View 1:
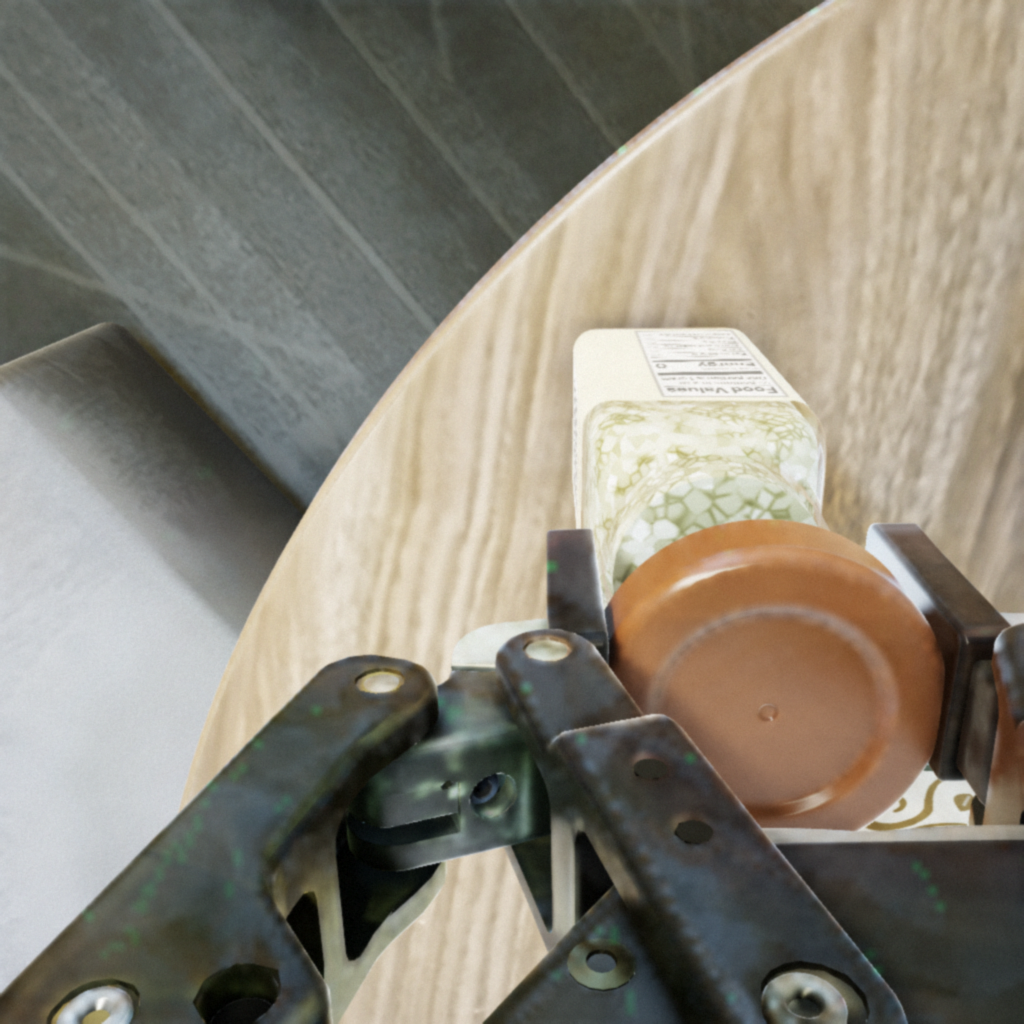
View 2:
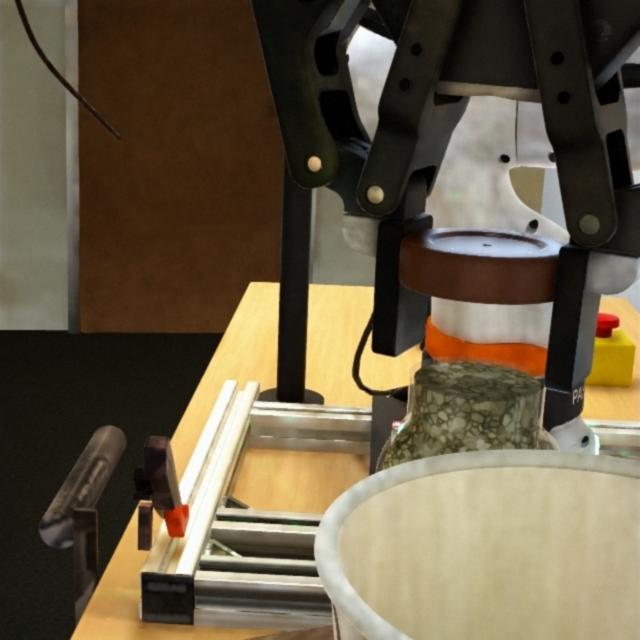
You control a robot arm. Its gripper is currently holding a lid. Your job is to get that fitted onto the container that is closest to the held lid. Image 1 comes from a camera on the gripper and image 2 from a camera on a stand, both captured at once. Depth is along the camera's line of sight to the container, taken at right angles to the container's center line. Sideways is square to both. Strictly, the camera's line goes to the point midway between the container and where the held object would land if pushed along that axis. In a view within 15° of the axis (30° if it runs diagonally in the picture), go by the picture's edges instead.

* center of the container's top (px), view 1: (720,580)
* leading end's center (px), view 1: (753,671)
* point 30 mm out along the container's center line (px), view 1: (756,673)
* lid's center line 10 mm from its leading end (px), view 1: (767,709)
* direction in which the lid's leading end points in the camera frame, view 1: [0.03, -0.34, 0.94]
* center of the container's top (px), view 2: (477,375)
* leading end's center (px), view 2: (483,285)
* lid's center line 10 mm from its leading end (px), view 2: (486,248)
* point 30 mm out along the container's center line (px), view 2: (486,267)
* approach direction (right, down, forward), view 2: [-0.04, 0.96, 0.26]
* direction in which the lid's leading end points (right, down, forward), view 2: [-0.04, 0.97, 0.24]
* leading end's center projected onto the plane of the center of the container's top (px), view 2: (476,377)
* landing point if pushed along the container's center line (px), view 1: (723,593)
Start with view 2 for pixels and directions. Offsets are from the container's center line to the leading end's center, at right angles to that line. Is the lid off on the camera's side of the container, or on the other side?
the camera's side
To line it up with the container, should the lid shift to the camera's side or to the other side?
the other side
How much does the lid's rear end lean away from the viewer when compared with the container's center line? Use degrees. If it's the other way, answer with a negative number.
+1
